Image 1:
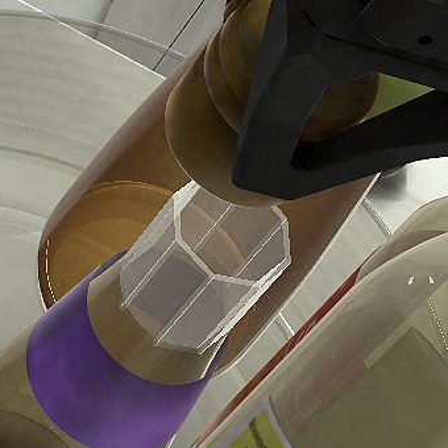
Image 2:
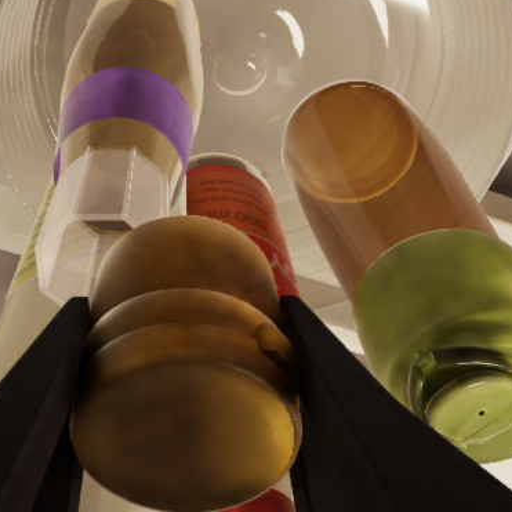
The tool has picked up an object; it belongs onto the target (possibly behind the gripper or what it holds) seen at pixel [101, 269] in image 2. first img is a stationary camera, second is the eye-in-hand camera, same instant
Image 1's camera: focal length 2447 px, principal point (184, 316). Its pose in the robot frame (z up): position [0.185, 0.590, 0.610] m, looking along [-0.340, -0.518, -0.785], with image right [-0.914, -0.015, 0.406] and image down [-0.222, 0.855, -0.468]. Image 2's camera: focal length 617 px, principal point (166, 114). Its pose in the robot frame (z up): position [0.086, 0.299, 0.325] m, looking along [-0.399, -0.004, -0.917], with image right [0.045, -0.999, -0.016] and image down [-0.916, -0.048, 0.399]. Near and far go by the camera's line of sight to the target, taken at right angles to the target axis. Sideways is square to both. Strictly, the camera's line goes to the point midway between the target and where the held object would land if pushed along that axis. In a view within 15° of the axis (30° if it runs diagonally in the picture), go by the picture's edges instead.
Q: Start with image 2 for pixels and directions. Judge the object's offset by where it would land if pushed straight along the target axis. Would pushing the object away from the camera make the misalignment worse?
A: No
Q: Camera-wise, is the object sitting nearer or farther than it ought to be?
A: nearer
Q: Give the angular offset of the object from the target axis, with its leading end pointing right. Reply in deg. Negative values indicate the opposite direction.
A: +1
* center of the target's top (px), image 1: (232, 228)
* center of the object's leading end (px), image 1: (236, 139)
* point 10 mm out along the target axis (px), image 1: (253, 204)
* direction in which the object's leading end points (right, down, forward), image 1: [-0.41, 0.46, 0.79]
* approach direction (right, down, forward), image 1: [-0.41, 0.47, 0.78]
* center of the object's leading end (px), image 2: (185, 288)
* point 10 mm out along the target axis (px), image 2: (95, 302)
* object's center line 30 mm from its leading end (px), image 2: (185, 423)
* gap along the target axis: 0.008 m
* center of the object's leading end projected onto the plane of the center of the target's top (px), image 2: (184, 262)
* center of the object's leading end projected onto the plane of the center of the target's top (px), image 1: (221, 159)
